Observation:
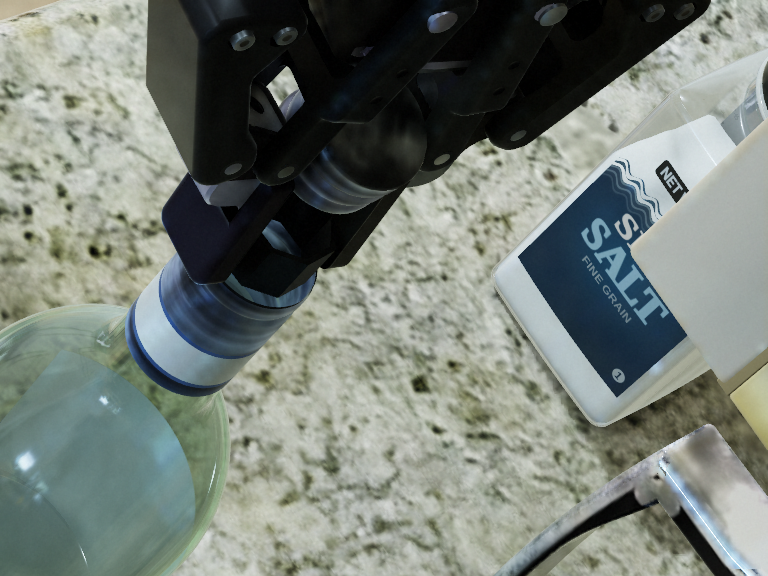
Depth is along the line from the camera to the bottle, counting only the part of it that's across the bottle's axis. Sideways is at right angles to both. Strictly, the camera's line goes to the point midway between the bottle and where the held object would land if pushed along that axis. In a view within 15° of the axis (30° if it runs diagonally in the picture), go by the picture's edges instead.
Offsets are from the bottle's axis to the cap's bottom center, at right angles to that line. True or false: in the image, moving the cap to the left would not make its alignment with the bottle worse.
False
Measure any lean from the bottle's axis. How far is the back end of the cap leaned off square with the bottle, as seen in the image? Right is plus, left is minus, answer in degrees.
11.6°
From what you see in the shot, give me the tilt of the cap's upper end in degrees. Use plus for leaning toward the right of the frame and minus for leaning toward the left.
11.6°
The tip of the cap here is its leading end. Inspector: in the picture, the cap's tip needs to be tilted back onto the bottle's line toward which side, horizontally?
Right
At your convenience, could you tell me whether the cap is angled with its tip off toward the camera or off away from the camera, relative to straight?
Away
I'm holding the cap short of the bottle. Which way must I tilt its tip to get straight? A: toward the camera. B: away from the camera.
A
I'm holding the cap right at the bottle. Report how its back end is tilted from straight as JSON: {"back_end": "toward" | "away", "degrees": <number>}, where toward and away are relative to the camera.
{"back_end": "toward", "degrees": 6.6}
